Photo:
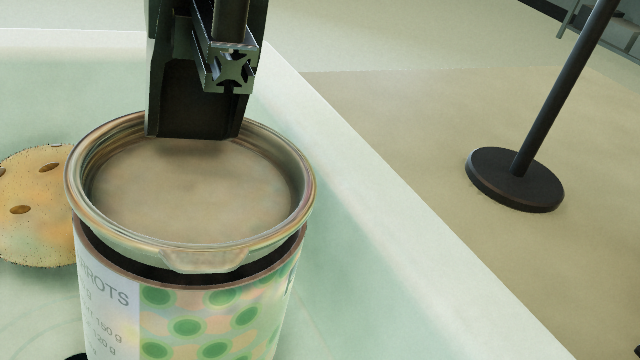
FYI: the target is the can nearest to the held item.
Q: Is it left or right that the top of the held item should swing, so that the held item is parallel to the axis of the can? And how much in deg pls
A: 0 deg

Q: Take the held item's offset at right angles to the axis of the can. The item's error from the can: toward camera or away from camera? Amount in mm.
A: Away from camera, 1.3 mm.

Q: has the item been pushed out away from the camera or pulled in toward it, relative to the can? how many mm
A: pushed out away from the camera, 1.3 mm
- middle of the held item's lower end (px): (196, 193)
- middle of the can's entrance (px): (196, 203)
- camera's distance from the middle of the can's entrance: 14.5 cm
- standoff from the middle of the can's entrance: 2.4 mm
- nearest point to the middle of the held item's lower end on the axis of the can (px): (197, 196)
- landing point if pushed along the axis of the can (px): (196, 200)
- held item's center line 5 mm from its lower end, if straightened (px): (197, 179)
